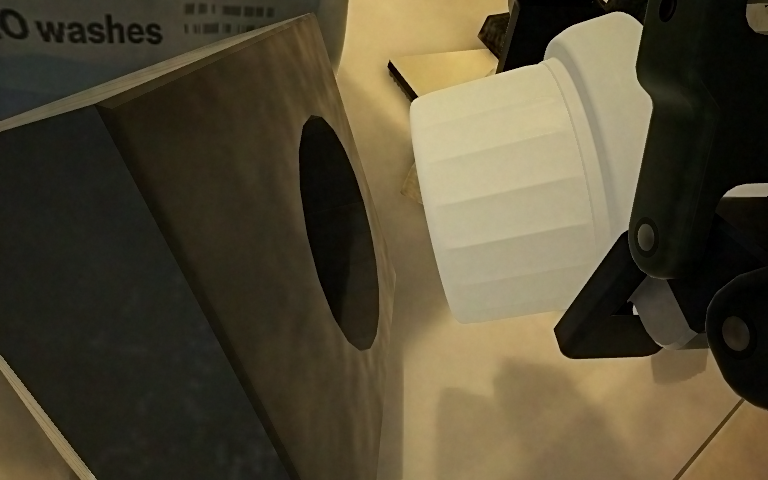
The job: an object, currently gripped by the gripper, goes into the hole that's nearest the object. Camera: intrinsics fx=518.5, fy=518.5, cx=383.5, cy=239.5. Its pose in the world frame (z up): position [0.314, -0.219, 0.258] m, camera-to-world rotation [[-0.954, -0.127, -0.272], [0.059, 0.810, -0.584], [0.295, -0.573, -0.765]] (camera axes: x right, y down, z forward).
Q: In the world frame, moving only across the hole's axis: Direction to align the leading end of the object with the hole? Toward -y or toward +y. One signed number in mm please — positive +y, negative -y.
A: 2.9

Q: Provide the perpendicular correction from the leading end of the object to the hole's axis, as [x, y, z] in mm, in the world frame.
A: [2.1, 2.9, 3.2]

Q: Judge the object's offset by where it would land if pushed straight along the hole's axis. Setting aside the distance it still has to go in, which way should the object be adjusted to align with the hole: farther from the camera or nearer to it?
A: Nearer

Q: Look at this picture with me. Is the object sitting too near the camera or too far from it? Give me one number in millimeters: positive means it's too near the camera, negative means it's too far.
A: -4.8 mm

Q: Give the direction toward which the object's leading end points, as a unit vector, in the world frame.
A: [0.85, 0.00, -0.53]

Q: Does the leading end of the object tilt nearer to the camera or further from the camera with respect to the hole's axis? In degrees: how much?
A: 1° nearer
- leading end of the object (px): (434, 213)
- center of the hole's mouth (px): (346, 232)
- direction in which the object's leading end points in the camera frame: [-0.96, 0.20, 0.18]
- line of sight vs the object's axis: 86°
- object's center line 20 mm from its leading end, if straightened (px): (513, 196)
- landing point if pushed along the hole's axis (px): (350, 231)
